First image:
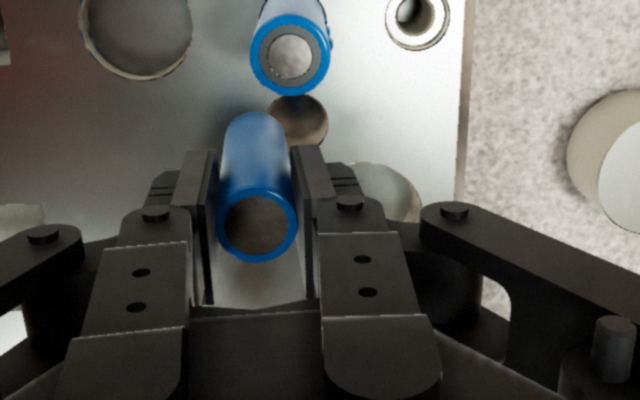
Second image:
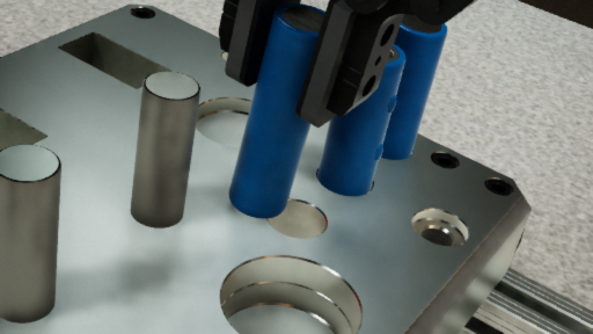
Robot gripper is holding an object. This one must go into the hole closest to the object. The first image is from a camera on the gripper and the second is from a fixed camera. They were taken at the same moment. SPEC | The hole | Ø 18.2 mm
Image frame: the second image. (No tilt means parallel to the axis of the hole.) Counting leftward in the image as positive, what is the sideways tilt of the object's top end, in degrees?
-3°

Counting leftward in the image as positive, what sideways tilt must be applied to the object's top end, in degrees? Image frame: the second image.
3°

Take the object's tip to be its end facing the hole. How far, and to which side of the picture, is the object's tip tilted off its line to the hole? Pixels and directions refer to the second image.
3° to the left

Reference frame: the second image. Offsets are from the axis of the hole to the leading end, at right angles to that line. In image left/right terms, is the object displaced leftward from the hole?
Yes

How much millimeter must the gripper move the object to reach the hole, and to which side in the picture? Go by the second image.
13.0 mm to the right

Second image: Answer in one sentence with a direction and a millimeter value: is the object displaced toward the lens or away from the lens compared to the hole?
It is displaced 2.0 mm away from the lens.

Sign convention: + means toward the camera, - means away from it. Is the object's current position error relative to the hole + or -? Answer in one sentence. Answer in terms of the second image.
The error is -.

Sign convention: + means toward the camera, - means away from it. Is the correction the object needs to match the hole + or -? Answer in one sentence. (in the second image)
The correction is +.
